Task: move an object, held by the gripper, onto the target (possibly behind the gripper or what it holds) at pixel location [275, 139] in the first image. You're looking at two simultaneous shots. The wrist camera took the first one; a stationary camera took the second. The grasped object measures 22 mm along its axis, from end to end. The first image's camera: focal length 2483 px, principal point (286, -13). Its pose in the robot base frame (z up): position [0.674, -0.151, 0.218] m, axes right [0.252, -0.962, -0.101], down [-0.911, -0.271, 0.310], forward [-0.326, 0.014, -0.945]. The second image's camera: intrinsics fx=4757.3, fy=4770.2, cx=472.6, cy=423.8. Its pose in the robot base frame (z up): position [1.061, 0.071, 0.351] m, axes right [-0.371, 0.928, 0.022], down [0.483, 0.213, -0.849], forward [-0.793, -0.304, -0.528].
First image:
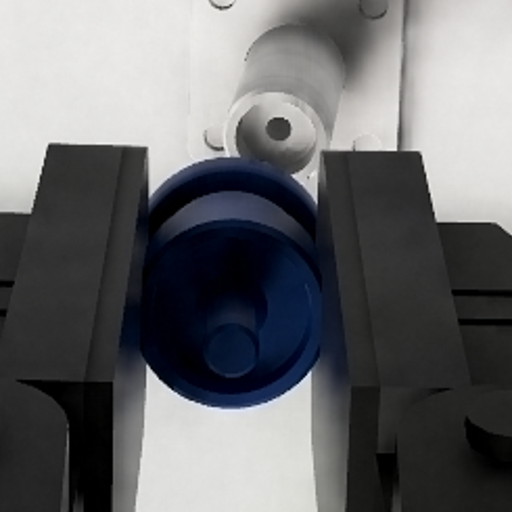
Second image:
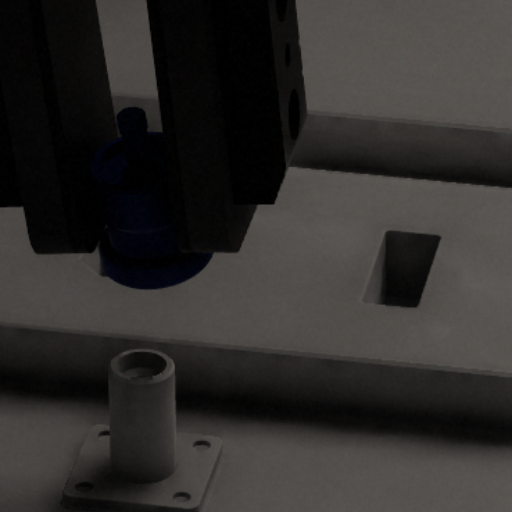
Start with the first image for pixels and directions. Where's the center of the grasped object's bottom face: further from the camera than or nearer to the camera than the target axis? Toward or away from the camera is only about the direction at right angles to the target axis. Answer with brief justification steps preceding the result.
The first image: leading end at (231, 251), target at (275, 139)
The second image: leading end at (158, 257), target at (141, 364)
Let g be the gap along the axis, d the offset away from the first image's camera, and s the offset to the right in the first image
s ≈ -0.9 mm
In the first image it looks 8.5 mm out along the axis: 0.38 g + 0.92 d + 0.01 s = 8.5
In the second image it looks 13.3 mm out along the axis: 0.86 g + 0.46 d + 0.23 s = 13.3
Solving: g = 13.8 mm, d = 3.5 mm
Answer: Further

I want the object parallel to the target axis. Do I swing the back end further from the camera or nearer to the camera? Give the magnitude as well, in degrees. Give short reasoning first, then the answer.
If it were straight, the object would be seen about 25° from end-on
It's seen about 17° from end-on
Its back end leans 25 - 17 = 8° nearer to the camera, so its leading end points further from the camera
Answer: Further, 8°

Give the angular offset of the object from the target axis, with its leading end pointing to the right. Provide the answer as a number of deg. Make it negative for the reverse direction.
-5
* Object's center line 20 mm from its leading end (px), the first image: (231, 343)
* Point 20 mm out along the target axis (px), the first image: (245, 246)
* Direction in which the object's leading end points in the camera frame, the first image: [-0.02, -0.19, 0.98]
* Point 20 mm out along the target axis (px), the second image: (139, 224)
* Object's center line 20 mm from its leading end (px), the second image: (132, 124)
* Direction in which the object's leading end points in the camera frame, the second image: [0.12, 0.78, 0.61]
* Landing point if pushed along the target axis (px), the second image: (160, 352)
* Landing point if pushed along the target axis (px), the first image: (253, 177)
